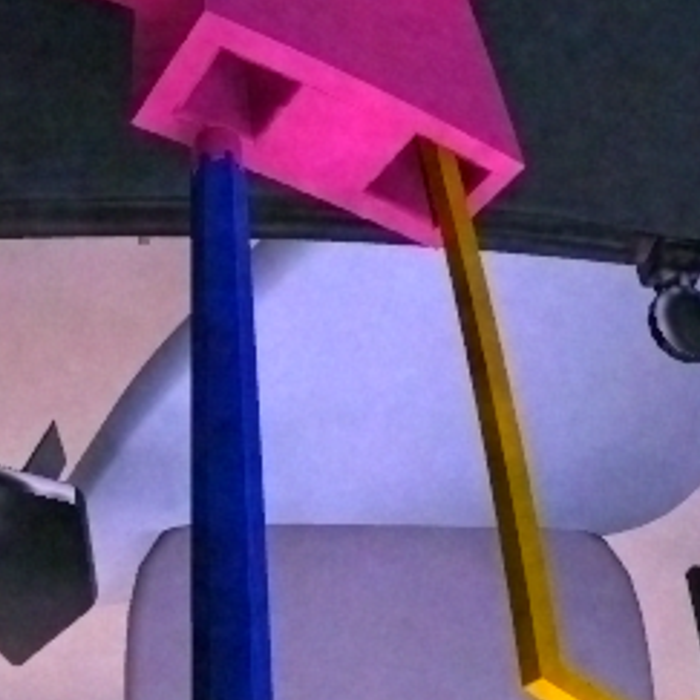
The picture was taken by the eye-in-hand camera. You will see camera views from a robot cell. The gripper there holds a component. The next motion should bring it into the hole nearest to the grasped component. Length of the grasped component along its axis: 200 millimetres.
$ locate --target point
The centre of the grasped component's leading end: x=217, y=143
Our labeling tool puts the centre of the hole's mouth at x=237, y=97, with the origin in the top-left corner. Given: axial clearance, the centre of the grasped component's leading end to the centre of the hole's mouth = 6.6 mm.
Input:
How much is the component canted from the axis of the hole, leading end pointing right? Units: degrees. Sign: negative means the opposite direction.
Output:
+0.4
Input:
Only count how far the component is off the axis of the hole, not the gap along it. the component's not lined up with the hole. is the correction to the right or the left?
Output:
to the right
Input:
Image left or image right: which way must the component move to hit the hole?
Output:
Image right
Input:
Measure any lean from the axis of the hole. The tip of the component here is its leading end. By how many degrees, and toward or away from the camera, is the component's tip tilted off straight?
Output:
5.6 degrees, away from the camera.
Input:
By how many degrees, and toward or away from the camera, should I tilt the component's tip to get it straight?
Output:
5.6 degrees, toward the camera.
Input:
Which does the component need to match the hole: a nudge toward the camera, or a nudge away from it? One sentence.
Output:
It needs a nudge toward the camera.
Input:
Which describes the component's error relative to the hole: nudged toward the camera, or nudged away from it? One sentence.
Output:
It's nudged away from the camera.
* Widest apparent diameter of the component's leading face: 49 px
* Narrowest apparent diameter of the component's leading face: 39 px
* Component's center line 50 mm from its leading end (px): x=222, y=294
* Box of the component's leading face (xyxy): [192, 123, 241, 162]
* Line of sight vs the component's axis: 33.8 degrees
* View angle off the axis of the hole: 37.0 degrees
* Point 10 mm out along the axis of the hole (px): x=239, y=126
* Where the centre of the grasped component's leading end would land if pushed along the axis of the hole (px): x=216, y=124
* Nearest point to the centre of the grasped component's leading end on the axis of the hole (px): x=238, y=116
